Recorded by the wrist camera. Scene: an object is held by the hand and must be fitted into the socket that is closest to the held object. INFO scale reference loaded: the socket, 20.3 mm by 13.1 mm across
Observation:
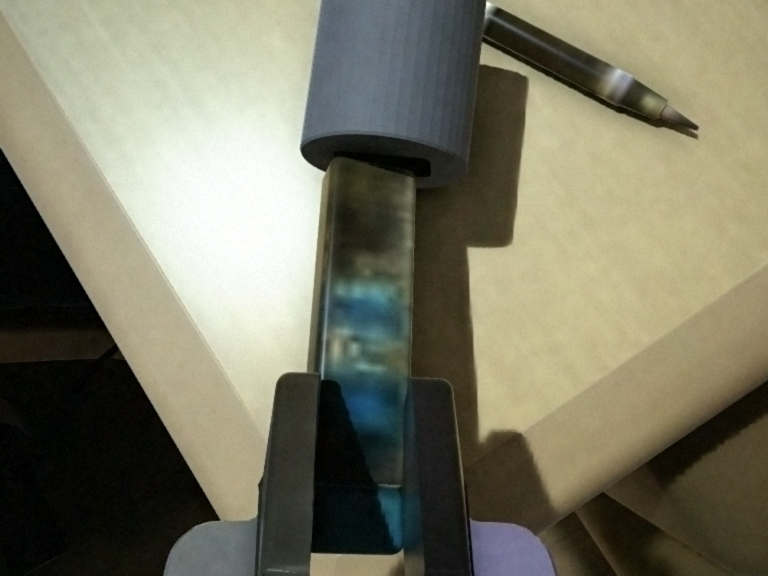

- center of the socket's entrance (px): (383, 164)
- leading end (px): (369, 172)
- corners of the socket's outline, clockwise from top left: (331, 150), (429, 158), (431, 177), (341, 169)
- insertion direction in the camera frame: [0.12, -0.99, 0.11]
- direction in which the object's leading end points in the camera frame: [0.04, -0.94, 0.33]
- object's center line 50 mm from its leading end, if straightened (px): (338, 409)
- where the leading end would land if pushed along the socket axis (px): (370, 163)
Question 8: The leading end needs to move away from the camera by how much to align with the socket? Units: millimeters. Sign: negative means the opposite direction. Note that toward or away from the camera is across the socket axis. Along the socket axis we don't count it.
-0.3
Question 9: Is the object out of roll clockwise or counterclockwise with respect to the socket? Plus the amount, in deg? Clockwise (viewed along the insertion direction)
clockwise, 22.6°
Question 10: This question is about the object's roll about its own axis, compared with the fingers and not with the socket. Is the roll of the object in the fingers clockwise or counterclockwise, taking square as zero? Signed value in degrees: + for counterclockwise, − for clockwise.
-12.0
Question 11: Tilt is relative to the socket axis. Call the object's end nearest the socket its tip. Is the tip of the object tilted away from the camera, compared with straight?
Yes
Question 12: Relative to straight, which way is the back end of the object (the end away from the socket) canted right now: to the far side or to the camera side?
Camera side
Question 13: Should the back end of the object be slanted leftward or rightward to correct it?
It should be slanted leftward.
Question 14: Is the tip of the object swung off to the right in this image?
No.
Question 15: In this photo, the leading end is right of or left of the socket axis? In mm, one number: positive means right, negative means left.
-2.8
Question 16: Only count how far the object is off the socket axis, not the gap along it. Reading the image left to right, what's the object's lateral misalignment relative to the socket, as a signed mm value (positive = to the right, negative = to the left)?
-2.8 mm
